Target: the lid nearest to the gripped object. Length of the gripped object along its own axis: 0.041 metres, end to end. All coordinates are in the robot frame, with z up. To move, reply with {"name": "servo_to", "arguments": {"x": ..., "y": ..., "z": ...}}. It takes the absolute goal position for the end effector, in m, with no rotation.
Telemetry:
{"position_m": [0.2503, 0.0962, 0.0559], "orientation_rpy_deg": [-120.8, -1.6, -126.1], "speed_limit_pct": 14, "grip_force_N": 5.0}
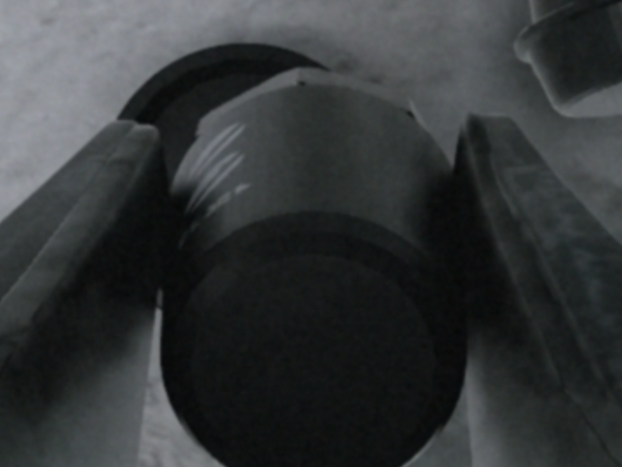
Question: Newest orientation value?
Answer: [-120.8, -1.6, -126.1]
